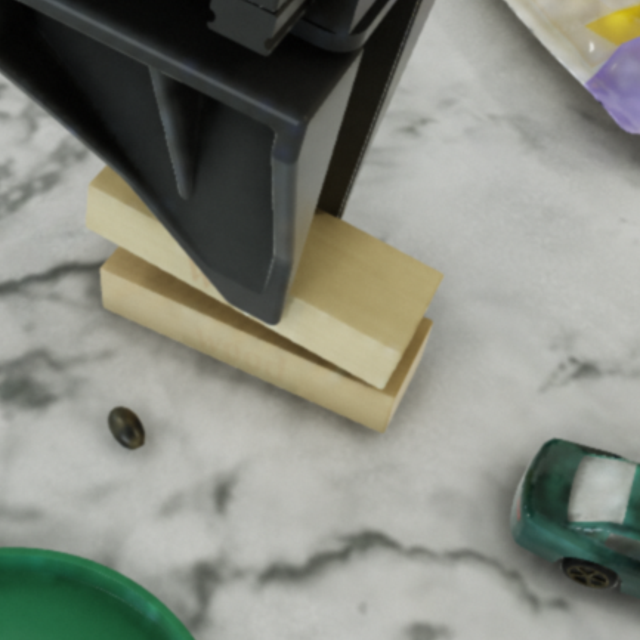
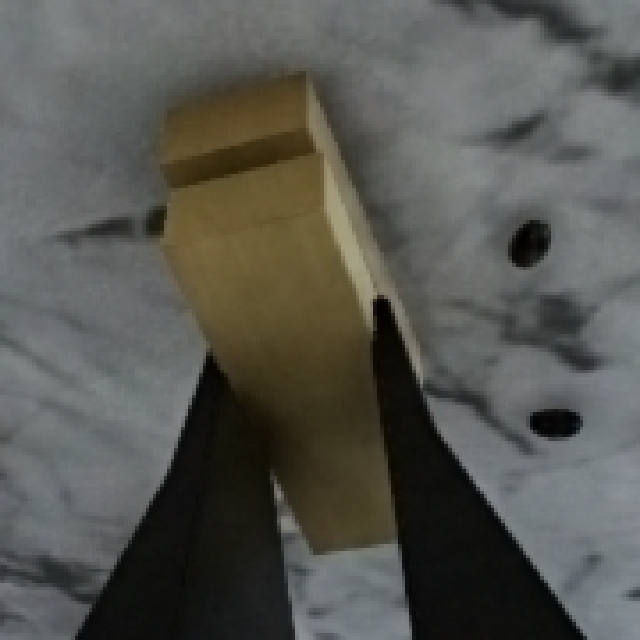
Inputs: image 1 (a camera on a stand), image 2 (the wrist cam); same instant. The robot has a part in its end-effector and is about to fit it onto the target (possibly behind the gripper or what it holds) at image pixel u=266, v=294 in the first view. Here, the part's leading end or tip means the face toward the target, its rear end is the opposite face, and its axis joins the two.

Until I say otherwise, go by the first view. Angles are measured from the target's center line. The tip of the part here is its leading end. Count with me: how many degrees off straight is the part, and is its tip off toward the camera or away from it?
4 degrees, away from the camera.
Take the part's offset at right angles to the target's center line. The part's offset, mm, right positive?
-2.7 mm
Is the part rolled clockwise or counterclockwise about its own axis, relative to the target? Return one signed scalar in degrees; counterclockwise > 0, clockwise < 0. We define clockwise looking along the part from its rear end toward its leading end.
0
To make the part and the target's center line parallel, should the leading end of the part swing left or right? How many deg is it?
Right, 7°
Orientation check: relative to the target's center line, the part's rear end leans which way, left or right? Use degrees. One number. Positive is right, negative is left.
7
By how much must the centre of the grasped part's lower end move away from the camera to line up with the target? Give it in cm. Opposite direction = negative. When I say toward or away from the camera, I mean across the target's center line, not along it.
0.02
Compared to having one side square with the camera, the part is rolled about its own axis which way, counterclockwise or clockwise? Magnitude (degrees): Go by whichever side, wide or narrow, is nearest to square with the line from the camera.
Clockwise, 14°
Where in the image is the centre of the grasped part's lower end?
(256, 270)
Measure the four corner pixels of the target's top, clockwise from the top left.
(154, 200), (436, 319), (395, 400), (96, 268)
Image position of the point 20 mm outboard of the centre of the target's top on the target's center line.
(273, 234)
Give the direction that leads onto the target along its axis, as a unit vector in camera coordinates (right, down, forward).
[-0.10, 0.64, 0.76]
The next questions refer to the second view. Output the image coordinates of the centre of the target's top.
(305, 296)
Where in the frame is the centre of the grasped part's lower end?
(317, 340)
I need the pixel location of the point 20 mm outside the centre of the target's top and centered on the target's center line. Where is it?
(307, 391)
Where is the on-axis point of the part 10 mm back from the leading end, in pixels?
(317, 383)
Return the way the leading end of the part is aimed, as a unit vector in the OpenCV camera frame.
[0.07, -0.54, 0.84]
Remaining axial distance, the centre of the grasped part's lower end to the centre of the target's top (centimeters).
0.82 cm
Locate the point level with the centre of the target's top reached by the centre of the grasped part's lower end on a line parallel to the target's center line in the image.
(316, 304)
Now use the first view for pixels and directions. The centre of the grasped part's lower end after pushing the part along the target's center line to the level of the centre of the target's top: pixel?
(254, 293)
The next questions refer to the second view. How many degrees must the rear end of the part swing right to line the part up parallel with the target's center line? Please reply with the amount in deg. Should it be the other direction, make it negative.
1
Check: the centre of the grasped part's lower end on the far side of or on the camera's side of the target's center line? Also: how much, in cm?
Far side, 0.20 cm
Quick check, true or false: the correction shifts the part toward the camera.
True
